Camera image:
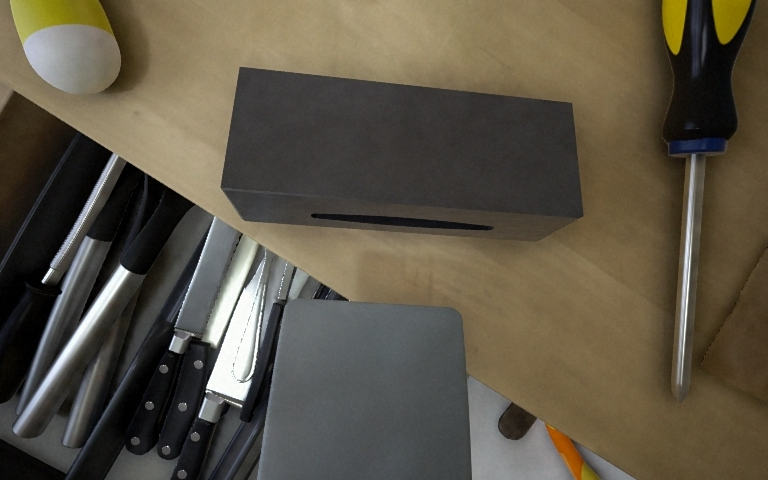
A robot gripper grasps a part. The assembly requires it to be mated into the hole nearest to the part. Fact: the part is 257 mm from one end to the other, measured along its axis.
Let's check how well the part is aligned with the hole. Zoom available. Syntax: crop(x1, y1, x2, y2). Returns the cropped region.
crop(260, 60, 680, 480)
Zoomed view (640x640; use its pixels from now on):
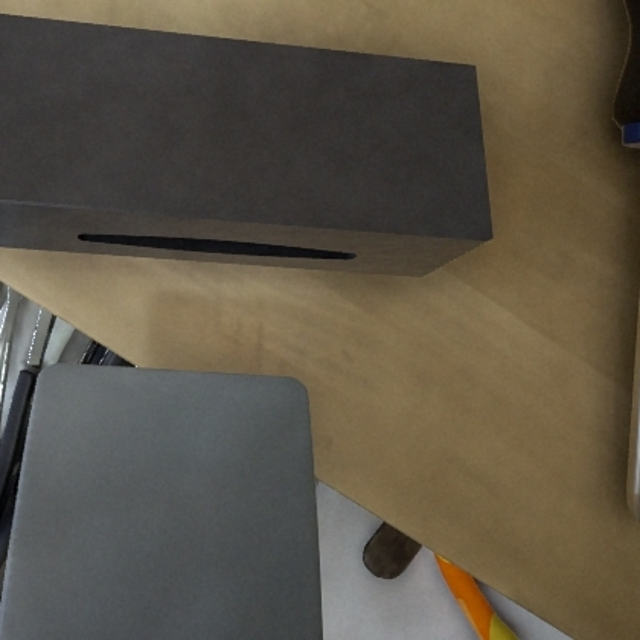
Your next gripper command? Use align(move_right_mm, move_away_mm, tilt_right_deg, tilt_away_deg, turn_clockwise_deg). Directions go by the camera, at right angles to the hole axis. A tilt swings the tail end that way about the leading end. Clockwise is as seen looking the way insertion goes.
align(8.3, 2.0, 0, 4, 0)
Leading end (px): [175, 369]
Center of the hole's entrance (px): [220, 247]
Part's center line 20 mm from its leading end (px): [171, 473]
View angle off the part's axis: 79 degrees
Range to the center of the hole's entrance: 13.4 cm
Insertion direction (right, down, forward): [0.04, -0.96, 0.27]
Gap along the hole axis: 27 mm
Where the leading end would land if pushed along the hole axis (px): [181, 242]
